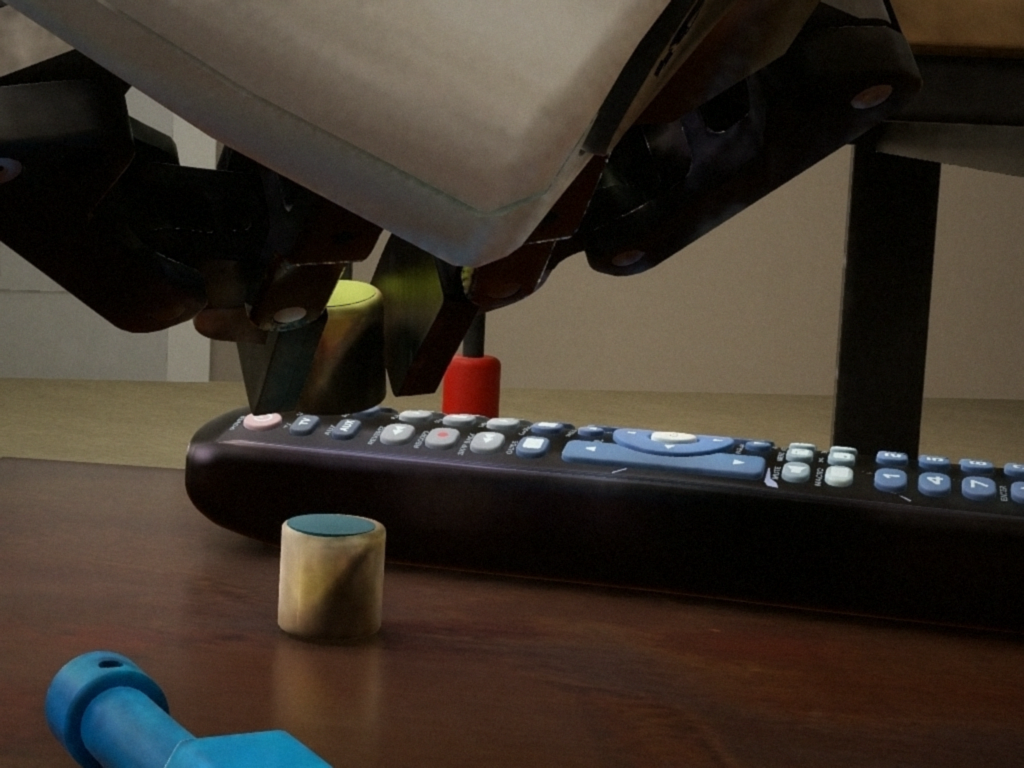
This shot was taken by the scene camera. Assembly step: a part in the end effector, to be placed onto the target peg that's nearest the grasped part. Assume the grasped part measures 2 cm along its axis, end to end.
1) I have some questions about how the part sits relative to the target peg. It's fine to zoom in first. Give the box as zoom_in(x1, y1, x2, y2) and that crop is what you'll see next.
zoom_in(140, 200, 530, 590)
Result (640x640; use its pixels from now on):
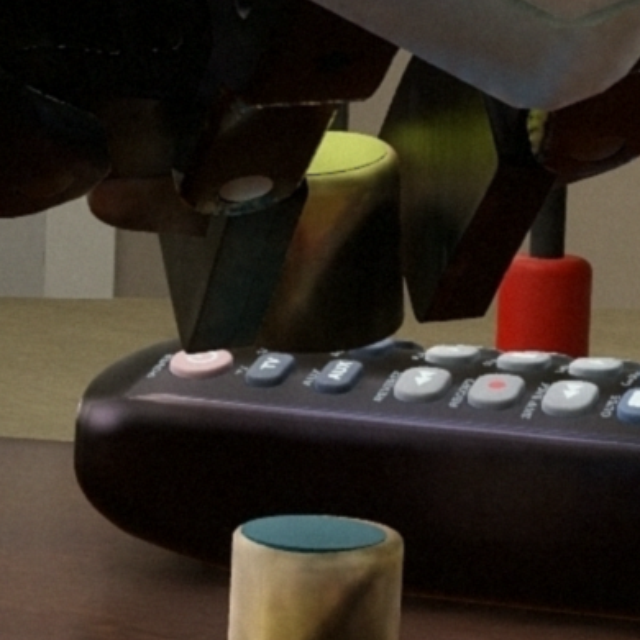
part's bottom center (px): (317, 327)
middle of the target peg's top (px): (318, 529)
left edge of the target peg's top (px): (233, 525)
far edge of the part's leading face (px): (317, 298)
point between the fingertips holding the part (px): (314, 247)
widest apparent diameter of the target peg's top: 169 px
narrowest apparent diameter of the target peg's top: 36 px
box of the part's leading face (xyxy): [230, 298, 404, 357]
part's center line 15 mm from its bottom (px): (312, 192)
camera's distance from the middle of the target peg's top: 32.2 cm
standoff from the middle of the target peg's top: 21.4 mm
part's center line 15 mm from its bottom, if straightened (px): (324, 186)
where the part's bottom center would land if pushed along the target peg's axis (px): (308, 524)
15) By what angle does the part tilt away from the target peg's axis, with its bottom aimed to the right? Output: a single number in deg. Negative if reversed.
4.8
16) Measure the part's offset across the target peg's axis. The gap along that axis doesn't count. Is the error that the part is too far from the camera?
Yes
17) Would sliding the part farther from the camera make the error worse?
Yes
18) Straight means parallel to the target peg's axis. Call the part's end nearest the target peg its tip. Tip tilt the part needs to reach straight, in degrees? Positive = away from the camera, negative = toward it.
-11.3°
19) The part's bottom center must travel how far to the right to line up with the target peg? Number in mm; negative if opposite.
1.2
